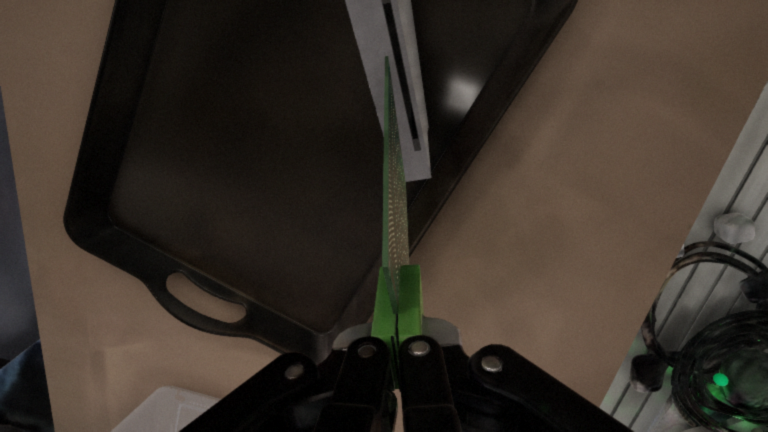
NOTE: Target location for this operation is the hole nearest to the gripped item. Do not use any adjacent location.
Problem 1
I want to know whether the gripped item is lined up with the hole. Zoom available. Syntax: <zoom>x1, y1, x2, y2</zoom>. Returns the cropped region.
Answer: <zoom>220, 0, 600, 380</zoom>
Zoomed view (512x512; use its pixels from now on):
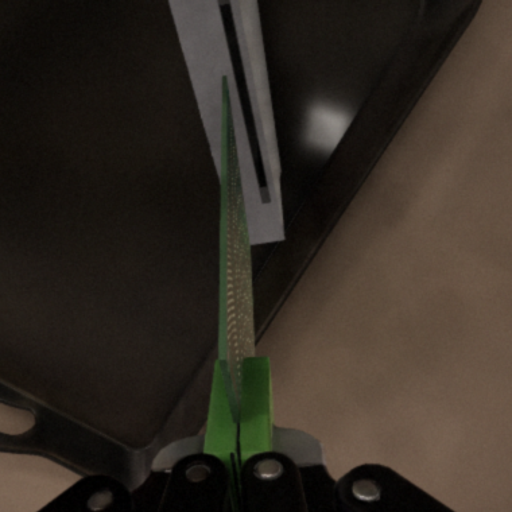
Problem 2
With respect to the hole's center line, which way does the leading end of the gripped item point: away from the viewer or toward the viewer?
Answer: Away
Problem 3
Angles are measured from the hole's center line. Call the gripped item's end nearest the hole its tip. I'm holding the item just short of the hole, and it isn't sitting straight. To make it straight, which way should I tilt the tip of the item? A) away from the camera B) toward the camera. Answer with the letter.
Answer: B
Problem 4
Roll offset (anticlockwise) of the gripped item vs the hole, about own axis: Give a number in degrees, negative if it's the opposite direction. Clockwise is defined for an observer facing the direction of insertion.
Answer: -5
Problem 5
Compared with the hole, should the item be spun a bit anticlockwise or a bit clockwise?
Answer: anticlockwise
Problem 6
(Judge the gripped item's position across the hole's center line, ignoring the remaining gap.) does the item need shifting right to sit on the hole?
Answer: yes
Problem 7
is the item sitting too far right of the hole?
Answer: no
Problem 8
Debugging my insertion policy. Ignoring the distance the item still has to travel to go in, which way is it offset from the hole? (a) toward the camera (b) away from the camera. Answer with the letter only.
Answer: b
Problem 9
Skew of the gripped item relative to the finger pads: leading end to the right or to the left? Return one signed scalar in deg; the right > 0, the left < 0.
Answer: -1
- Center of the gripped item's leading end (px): (238, 172)
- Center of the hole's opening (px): (246, 107)
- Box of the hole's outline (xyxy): [219, 3, 267, 187]
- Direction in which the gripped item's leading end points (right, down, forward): [0.01, -0.72, 0.69]
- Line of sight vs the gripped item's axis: 35 degrees
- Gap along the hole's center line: 22.1 mm
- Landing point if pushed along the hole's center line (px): (237, 139)
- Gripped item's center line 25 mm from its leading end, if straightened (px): (238, 216)
